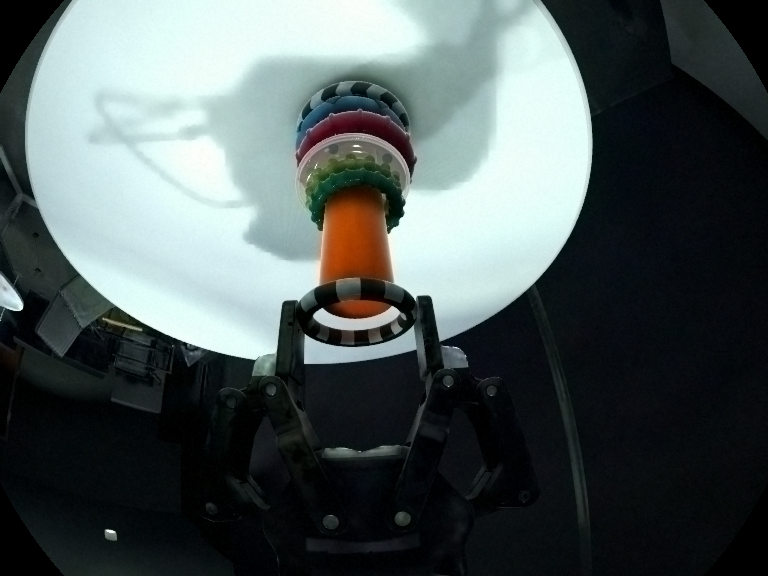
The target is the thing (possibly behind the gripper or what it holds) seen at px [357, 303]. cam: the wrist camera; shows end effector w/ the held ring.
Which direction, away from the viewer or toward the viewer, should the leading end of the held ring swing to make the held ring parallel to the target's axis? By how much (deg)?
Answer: 0 deg

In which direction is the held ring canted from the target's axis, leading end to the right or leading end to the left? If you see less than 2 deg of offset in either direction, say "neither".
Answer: neither

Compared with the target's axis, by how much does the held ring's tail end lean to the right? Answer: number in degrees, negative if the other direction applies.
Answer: 0

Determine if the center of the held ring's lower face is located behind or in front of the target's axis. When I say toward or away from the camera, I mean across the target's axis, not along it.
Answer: In front
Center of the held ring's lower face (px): (356, 308)
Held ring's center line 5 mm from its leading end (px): (356, 317)
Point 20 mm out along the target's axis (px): (359, 339)
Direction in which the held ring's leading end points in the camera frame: [-0.09, -0.84, 0.54]
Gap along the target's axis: 0.0046 m
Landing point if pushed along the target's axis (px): (355, 301)
